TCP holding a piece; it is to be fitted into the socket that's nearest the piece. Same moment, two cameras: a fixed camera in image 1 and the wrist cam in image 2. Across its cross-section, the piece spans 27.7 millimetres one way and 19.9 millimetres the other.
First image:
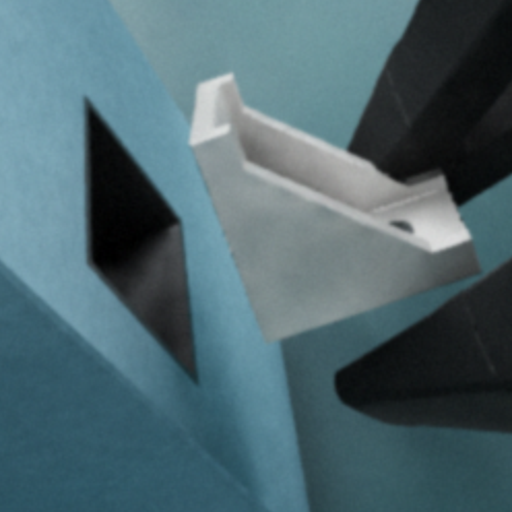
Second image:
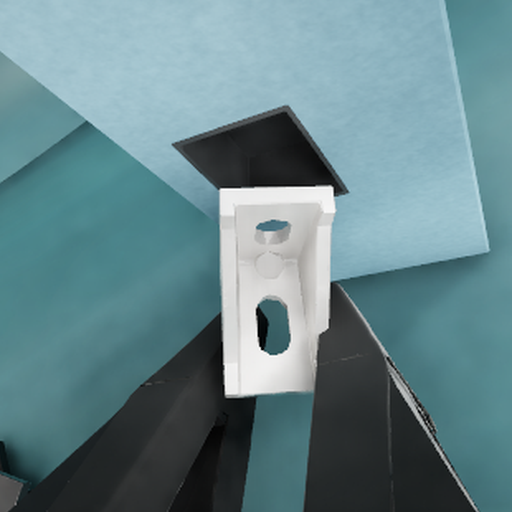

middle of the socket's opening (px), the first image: (142, 240)
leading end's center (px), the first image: (229, 206)
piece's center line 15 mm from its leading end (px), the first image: (341, 171)
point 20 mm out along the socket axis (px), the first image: (289, 191)
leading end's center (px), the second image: (270, 223)
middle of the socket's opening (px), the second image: (266, 171)
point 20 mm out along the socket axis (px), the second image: (270, 264)
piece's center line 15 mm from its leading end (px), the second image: (276, 303)
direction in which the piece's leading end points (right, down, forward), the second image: [-0.05, -0.84, 0.55]
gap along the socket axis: 0.0121 m
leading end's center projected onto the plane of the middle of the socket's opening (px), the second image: (267, 169)
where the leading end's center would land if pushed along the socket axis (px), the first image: (141, 236)
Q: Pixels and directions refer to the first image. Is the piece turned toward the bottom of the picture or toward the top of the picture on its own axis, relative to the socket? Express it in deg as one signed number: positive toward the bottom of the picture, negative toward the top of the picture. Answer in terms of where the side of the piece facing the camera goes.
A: -28
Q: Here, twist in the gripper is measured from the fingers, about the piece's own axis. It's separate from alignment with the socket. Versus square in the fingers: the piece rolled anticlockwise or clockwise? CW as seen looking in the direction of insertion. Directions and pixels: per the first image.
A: clockwise
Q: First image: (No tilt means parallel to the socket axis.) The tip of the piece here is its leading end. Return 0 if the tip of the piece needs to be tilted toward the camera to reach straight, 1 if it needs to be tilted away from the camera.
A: 1
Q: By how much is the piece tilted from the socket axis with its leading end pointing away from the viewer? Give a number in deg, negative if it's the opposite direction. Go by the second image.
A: -2
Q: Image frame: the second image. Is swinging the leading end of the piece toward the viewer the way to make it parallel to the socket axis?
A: no
